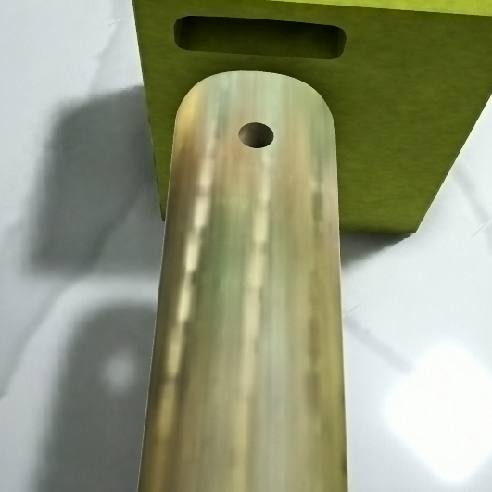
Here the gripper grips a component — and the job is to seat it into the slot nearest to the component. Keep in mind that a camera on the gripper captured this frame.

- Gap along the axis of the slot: 6.7 mm
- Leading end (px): [257, 79]
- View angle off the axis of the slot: 52 degrees

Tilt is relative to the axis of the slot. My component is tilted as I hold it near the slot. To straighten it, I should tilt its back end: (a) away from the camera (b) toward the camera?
a

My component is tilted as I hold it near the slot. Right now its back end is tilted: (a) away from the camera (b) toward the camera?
b
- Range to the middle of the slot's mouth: 15.0 cm
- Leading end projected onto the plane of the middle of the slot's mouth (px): [258, 51]

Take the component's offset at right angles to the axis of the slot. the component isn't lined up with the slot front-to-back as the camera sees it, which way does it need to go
forward, toward the camera

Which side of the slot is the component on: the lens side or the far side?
the far side
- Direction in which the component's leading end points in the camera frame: [-0.01, -0.72, 0.70]

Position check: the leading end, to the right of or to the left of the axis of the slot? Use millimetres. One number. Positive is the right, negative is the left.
-0.2
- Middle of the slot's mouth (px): [260, 37]

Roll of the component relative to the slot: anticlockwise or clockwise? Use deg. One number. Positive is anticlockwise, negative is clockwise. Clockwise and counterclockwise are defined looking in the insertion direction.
0

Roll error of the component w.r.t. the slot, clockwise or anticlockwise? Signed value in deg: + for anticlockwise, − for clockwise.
0
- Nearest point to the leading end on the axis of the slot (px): [258, 66]
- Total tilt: 14 degrees
